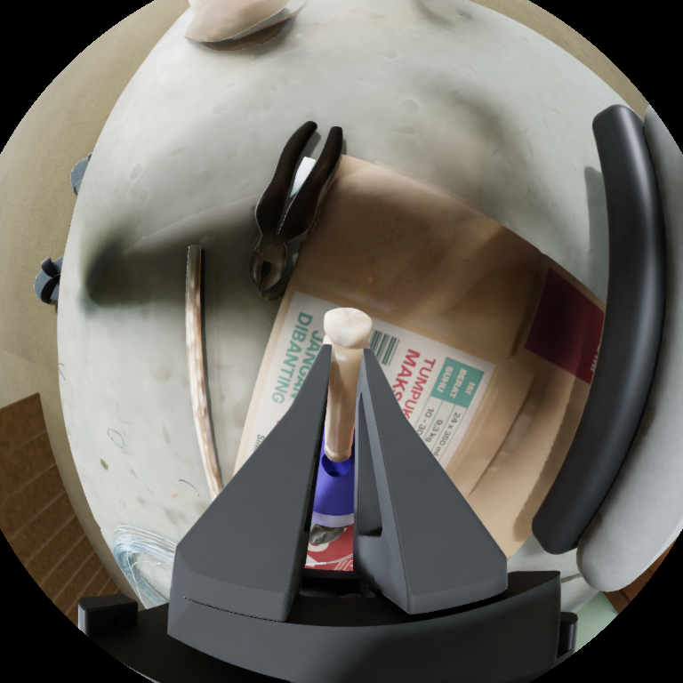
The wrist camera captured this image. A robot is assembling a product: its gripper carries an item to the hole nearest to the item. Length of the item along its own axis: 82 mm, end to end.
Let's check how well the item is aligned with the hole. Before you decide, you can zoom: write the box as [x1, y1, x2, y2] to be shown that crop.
[280, 370, 420, 510]
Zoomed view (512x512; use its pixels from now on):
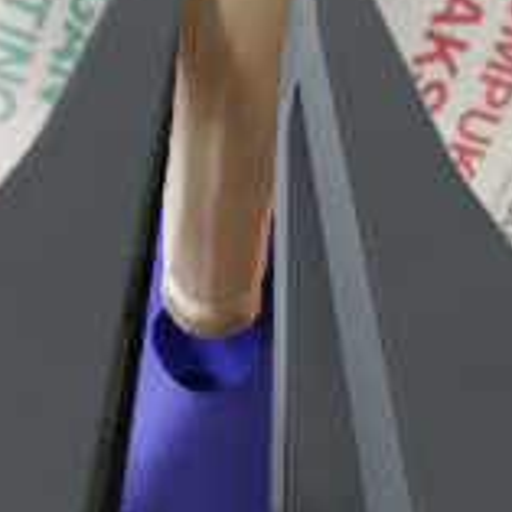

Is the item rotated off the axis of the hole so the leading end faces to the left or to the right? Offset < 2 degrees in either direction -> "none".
none

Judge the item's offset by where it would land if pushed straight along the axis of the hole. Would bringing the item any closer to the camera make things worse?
No

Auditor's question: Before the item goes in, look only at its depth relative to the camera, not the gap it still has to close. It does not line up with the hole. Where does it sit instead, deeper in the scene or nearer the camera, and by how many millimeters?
Deeper in the scene, 5 mm

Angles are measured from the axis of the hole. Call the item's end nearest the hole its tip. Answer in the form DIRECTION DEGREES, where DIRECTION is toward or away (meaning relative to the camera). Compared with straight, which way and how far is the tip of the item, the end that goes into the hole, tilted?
toward 9

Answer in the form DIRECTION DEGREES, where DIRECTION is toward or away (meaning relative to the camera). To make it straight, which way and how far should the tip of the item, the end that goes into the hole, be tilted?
away 9

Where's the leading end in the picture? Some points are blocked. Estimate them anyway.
(210, 298)

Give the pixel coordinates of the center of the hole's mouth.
(205, 340)

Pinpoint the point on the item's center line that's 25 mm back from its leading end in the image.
(218, 196)

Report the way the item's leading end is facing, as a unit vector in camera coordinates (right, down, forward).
[-0.05, 0.82, 0.57]

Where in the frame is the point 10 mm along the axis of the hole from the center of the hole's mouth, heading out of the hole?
(206, 316)

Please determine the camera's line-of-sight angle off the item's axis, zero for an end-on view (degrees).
32

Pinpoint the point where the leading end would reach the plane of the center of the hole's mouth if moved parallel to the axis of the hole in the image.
(209, 310)
